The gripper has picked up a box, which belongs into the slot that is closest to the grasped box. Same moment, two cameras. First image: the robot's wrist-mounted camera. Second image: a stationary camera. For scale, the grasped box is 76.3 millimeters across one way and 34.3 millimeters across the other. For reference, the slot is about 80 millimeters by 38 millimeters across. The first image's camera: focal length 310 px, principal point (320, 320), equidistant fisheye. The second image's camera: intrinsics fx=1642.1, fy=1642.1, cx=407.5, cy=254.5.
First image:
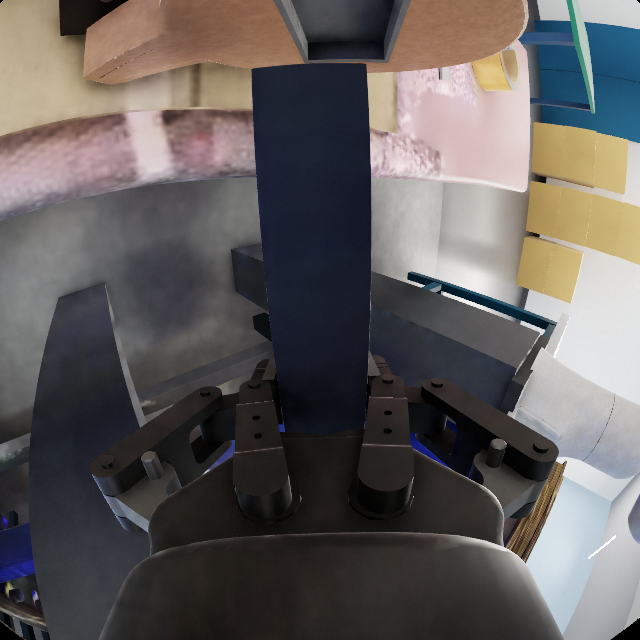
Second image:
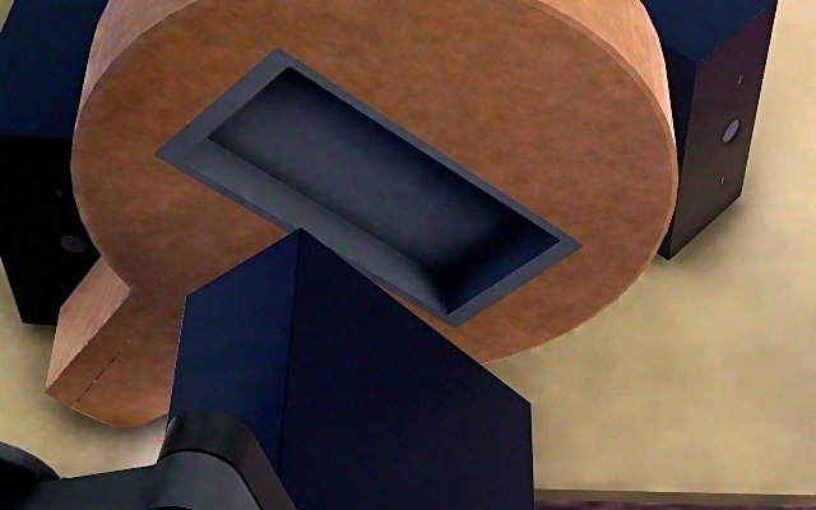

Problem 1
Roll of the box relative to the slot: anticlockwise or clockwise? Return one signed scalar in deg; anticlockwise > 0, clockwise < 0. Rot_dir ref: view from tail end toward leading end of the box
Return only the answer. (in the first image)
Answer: -7

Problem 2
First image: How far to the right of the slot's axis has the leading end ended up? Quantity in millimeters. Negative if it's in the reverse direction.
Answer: -14.3

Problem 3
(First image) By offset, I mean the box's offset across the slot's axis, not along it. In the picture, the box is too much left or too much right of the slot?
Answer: Too much left

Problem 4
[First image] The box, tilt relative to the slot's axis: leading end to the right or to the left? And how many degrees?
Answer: 1° left

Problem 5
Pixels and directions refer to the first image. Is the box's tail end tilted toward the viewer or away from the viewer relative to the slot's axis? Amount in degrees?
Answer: 2° toward

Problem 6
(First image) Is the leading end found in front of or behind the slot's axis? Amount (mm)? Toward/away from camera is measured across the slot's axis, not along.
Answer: 12.1 mm behind
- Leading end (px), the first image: (309, 95)
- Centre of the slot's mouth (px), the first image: (344, 26)
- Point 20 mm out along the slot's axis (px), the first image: (346, 69)
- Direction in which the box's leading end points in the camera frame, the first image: [-0.04, -0.90, -0.42]
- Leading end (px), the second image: (364, 351)
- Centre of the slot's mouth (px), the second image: (374, 201)
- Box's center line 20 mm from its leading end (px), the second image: (360, 424)
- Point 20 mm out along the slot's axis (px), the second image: (372, 270)
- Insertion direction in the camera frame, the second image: [0.01, -0.76, 0.64]
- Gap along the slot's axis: 27.7 mm
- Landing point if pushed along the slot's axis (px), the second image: (367, 255)
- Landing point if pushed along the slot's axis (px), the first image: (308, 38)

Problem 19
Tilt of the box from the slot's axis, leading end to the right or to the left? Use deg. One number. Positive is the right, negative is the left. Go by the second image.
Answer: 1
